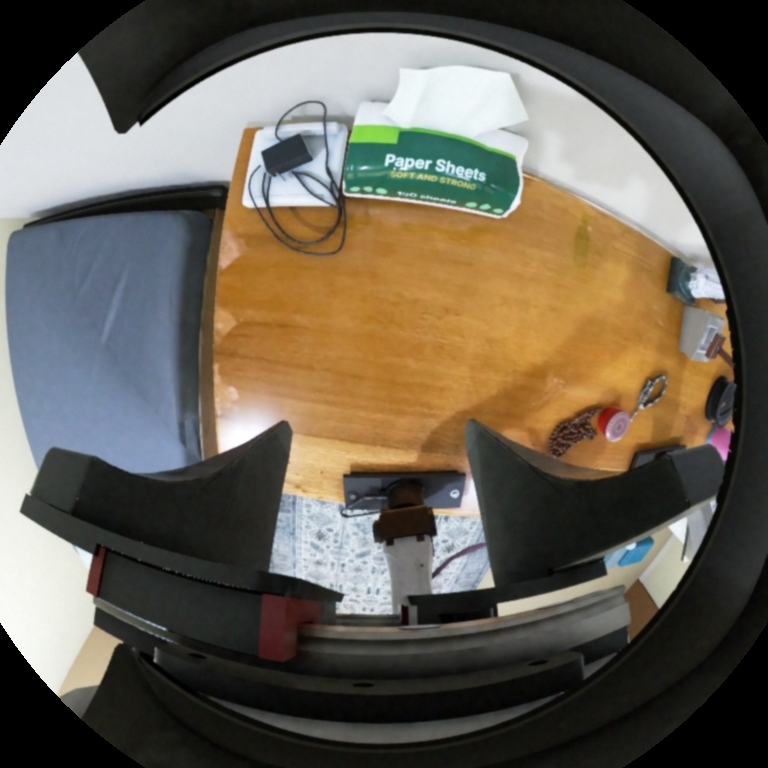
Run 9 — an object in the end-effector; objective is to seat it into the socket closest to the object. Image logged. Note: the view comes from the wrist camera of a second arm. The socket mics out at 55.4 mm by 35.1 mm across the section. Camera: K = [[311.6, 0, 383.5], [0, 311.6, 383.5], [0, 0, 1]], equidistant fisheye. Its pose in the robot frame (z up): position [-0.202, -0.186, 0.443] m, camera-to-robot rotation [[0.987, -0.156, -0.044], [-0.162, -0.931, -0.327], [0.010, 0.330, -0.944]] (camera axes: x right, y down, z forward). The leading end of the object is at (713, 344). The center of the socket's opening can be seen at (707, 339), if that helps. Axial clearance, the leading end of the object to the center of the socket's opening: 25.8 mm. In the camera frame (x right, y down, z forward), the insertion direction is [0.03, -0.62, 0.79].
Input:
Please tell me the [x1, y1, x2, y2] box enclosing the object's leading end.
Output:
[704, 332, 722, 355]

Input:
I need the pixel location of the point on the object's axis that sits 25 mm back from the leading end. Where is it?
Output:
(721, 352)

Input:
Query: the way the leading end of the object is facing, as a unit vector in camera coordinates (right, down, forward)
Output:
[-0.03, -0.66, 0.75]

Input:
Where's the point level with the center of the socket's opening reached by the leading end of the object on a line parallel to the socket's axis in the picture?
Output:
(705, 337)

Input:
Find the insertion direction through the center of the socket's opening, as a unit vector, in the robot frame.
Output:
[0.09, 0.31, -0.95]

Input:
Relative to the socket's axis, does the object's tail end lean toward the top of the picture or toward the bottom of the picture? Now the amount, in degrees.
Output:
Down, 2 deg

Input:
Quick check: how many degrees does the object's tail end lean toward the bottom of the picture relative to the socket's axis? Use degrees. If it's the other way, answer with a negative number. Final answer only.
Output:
+2

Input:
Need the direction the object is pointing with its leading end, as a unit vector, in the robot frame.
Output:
[0.04, 0.37, -0.93]

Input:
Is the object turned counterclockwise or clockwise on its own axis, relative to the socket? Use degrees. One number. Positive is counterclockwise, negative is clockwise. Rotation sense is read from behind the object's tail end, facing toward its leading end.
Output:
+1

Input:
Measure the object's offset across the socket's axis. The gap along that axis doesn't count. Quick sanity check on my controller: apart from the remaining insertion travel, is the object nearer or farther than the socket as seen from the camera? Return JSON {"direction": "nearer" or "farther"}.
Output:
{"direction": "nearer"}

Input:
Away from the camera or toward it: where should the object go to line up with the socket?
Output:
Away from it

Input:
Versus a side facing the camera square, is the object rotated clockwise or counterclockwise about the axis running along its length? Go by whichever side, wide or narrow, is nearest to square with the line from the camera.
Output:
Counterclockwise

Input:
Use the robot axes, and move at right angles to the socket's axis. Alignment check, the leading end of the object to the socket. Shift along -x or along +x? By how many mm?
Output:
Unclear from this view: somewhere between 3 mm -x and 15 mm +x. A closer look or another angle would help.
